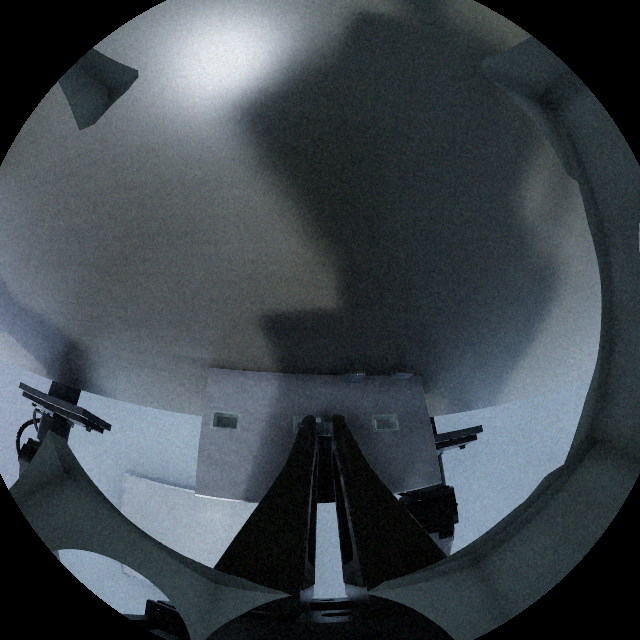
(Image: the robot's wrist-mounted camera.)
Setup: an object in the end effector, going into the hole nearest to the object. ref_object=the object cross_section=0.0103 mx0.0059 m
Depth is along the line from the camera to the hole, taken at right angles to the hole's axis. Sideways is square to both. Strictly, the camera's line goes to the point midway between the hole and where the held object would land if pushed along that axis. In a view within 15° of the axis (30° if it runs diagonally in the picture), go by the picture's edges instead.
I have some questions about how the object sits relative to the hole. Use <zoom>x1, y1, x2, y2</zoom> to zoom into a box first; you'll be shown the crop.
<zoom>270, 400, 370, 500</zoom>
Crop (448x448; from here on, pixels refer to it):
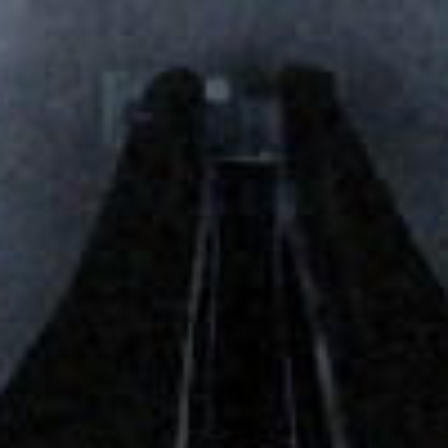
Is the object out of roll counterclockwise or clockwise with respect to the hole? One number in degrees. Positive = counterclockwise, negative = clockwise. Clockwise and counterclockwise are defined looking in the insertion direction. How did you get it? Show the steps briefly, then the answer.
Across its leading end, its midline runs from (239, 161) to (240, 104)
Matched to the hole, that would run from (240, 161) to (239, 104)
So it's rolled about 2° clockwise
Answer: -2
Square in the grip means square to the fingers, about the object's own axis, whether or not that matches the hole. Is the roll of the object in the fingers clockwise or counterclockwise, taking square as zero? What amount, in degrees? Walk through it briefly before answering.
Across its leading end, its midline runs from (239, 161) to (240, 104)
Square in the fingers, that would run from (240, 161) to (238, 104)
So it's rolled about 2° clockwise
Answer: Clockwise, 2°
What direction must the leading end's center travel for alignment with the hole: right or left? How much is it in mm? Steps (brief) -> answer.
Leading end at (239, 133), hole at (172, 113)
Gap along the axis ≈ 3.5 mm
Pushed straight in, it lands at (233, 140)
Its miss has a component of 65.7 px right
Scale that way ≈ 9.63 px/mm
Offset = 65.7 / 9.63 = 6.8 mm
Answer: Left, 6.8 mm
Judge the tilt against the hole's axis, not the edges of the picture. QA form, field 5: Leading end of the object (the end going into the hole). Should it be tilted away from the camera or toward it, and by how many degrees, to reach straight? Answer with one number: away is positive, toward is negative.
-16°
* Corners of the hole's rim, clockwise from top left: (116, 79), (226, 80), (229, 146), (117, 145)
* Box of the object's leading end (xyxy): [188, 103, 291, 161]
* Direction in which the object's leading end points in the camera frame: [0.00, 0.44, 0.90]
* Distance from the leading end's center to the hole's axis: 6.9 mm
